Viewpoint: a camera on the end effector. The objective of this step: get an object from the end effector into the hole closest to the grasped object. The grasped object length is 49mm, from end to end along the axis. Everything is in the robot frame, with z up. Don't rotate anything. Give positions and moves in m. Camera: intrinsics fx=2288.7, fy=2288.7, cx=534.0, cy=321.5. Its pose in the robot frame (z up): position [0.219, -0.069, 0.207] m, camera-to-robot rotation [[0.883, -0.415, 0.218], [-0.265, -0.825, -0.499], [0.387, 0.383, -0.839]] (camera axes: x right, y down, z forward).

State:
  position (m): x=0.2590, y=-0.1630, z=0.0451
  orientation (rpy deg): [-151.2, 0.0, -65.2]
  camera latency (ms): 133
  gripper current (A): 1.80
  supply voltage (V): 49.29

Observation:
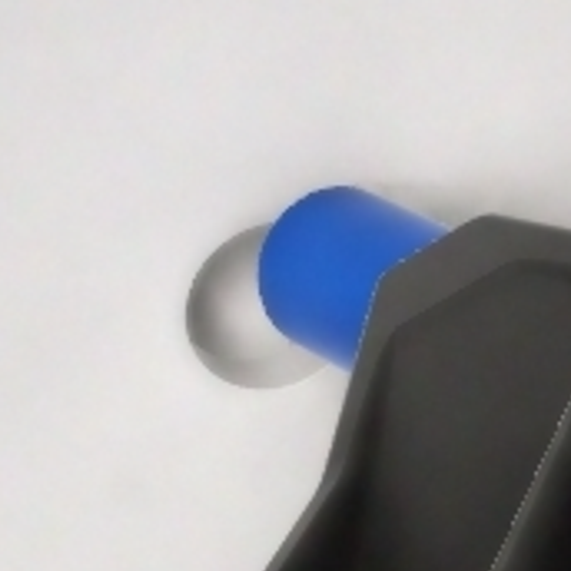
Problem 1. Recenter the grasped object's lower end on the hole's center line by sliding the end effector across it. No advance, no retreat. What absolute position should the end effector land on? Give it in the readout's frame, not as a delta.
x=0.2528, y=-0.1656, z=0.0451
